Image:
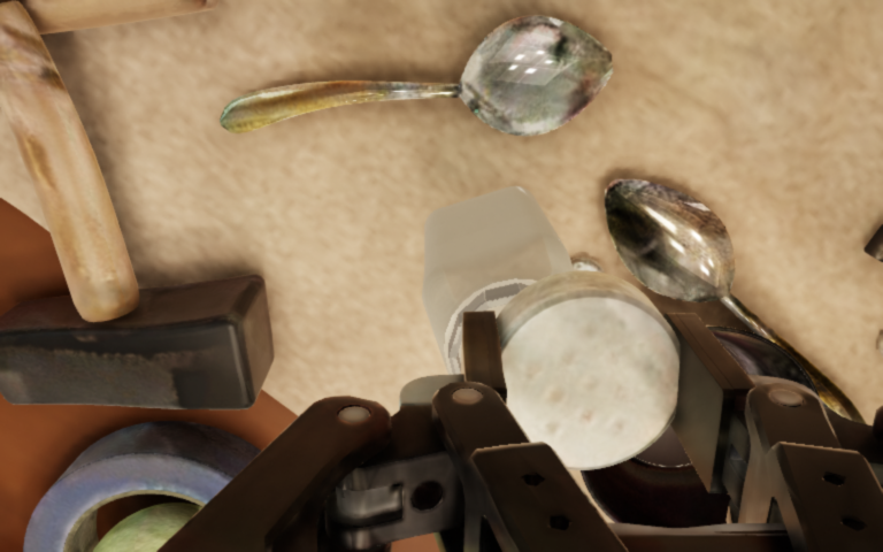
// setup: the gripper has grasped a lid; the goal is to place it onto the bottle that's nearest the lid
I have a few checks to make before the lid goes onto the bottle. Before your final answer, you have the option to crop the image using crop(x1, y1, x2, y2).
crop(370, 80, 740, 450)
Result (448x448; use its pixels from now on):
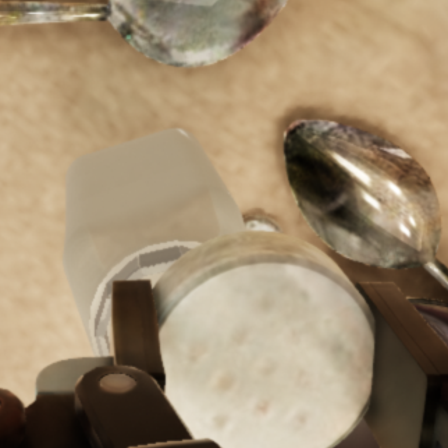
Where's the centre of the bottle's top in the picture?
(178, 338)
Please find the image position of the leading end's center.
(247, 333)
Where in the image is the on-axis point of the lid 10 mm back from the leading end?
(257, 356)
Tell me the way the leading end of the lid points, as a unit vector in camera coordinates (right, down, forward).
[-0.01, -0.30, 0.95]
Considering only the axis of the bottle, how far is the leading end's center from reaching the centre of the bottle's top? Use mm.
23 mm
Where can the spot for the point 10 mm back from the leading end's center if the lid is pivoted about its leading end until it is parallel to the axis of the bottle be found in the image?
(256, 356)
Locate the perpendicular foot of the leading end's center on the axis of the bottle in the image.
(189, 387)
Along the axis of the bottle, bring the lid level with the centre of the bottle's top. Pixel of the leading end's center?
(229, 289)
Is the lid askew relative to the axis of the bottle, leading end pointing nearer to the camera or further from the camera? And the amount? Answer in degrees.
0°
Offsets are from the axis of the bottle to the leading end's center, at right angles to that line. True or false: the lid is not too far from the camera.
True
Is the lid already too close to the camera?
Yes
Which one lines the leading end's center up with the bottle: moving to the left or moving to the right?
Left
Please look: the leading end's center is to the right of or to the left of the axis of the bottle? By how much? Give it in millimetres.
13 mm right
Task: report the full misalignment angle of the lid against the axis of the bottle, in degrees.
1
